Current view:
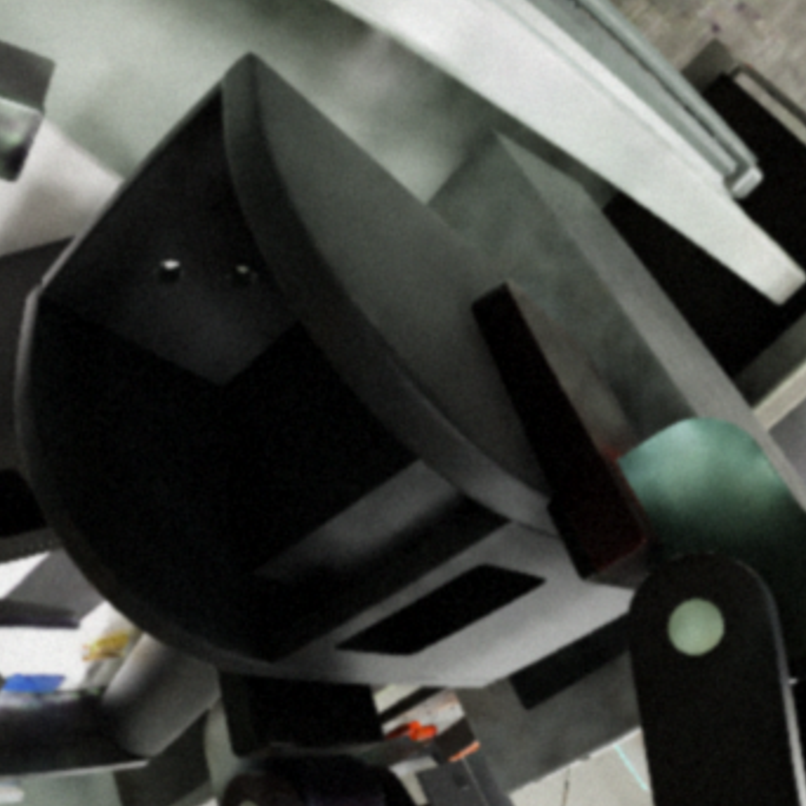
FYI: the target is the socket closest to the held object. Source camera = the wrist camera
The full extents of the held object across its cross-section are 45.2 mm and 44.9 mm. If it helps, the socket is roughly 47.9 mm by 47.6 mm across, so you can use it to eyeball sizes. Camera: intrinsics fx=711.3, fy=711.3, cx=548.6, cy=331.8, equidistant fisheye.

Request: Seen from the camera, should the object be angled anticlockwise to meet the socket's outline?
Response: Yes
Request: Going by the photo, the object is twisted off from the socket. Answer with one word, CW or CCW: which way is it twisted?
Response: CW
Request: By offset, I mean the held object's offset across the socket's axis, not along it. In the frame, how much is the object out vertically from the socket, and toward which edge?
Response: 4.6 mm, toward the top edge
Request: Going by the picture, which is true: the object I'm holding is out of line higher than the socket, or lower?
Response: higher
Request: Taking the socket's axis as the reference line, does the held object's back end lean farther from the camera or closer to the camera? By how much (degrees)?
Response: closer, 8.3°
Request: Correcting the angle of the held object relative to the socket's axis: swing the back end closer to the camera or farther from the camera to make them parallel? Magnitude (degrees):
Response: farther, 8.3°
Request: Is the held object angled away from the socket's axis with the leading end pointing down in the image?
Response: yes
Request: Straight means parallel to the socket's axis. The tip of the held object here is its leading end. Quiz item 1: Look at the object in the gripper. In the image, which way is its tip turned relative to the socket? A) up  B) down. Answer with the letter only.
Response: B
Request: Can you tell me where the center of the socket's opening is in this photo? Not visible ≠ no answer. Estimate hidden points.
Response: (553, 544)
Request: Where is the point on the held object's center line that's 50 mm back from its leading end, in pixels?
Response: (336, 434)
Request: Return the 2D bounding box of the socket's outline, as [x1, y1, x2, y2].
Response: [427, 362, 723, 712]
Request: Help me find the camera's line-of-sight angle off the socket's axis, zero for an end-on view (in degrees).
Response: 36.2°
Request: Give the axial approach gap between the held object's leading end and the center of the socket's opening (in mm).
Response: 6.7 mm
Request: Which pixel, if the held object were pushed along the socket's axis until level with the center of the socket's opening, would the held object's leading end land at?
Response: (560, 519)
